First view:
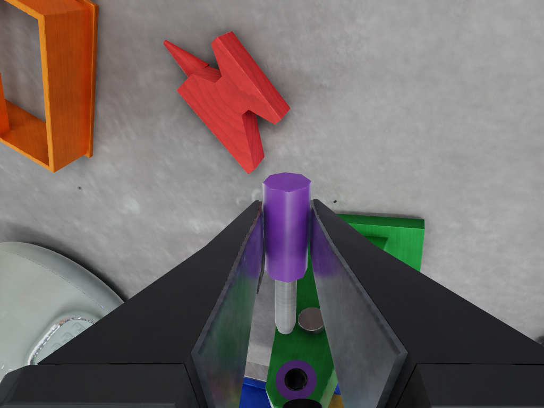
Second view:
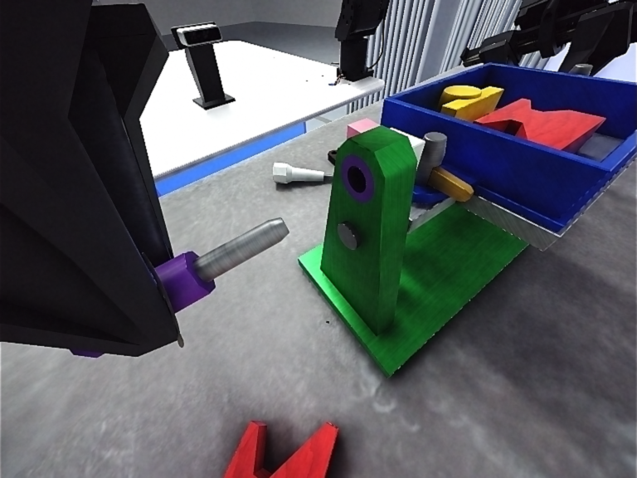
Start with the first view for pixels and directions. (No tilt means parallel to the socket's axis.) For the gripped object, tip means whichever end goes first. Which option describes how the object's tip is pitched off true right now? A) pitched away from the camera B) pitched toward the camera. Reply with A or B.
B

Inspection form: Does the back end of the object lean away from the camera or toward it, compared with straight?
The back end leans 4° away from the camera.

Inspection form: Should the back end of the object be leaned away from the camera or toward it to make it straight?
The back end should be leaned 4° toward the camera.

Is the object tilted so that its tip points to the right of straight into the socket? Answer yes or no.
no

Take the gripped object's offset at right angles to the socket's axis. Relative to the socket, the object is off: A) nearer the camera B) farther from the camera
B

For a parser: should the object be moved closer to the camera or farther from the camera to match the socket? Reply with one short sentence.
It should be moved closer to the camera.

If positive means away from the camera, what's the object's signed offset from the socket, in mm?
+3 mm

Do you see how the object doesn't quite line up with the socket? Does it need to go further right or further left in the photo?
It needs to go further left.

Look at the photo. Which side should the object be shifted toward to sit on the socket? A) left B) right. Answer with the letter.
A
